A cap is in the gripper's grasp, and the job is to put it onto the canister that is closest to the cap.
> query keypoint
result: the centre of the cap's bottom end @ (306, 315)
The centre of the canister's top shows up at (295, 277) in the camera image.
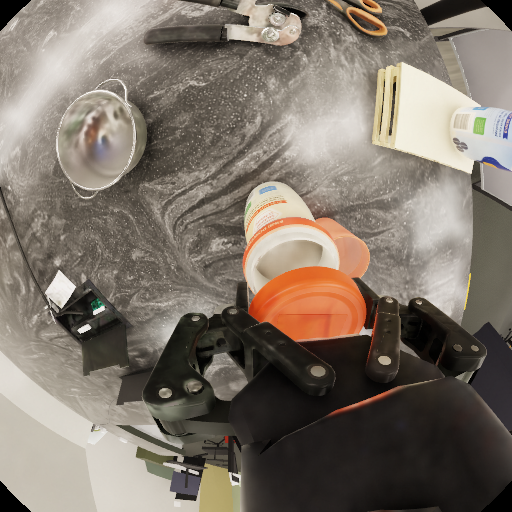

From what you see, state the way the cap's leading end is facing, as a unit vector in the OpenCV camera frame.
[-0.03, -0.48, 0.87]
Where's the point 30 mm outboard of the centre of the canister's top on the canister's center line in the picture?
(304, 305)
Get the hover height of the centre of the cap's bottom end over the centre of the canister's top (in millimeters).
31 mm
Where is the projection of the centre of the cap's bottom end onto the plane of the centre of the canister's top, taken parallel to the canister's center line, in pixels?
(297, 286)
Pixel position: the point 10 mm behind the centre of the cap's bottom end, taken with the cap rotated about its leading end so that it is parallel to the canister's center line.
(309, 326)
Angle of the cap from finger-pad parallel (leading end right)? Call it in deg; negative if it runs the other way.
0
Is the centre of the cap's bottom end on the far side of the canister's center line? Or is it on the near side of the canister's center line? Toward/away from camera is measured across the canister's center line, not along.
Far side
